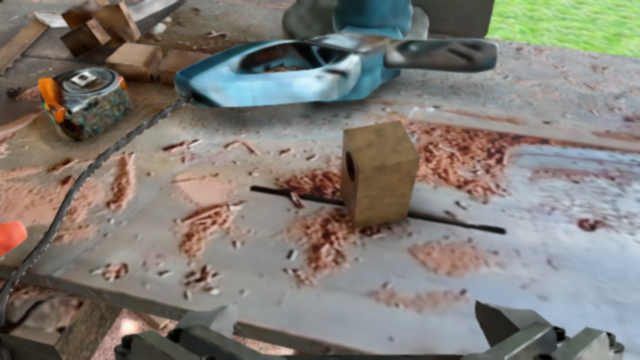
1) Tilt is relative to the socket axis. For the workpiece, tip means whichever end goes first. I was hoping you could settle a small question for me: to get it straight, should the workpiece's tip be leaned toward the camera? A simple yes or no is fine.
No

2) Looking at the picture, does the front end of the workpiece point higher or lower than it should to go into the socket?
higher
